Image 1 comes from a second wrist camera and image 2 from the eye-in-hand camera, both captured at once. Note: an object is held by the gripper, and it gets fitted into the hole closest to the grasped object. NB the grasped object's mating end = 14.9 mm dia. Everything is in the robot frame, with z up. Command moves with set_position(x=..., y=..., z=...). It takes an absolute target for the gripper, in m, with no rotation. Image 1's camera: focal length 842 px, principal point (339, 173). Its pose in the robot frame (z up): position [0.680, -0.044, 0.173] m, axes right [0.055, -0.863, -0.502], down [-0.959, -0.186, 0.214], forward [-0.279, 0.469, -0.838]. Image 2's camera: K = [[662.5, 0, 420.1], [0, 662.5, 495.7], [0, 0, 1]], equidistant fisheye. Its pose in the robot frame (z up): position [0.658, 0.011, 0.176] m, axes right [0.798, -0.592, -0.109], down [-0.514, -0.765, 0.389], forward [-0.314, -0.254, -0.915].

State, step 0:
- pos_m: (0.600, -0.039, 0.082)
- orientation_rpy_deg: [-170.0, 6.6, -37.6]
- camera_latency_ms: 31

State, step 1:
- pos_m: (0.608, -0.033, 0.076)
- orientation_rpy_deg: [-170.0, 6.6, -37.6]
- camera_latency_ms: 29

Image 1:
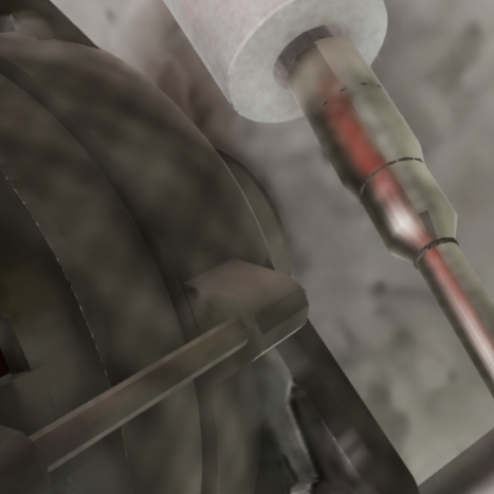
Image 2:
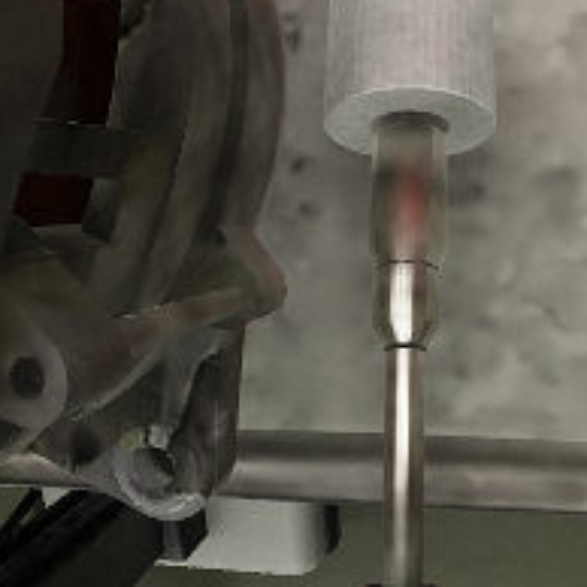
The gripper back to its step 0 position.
set_position(x=0.600, y=-0.039, z=0.082)
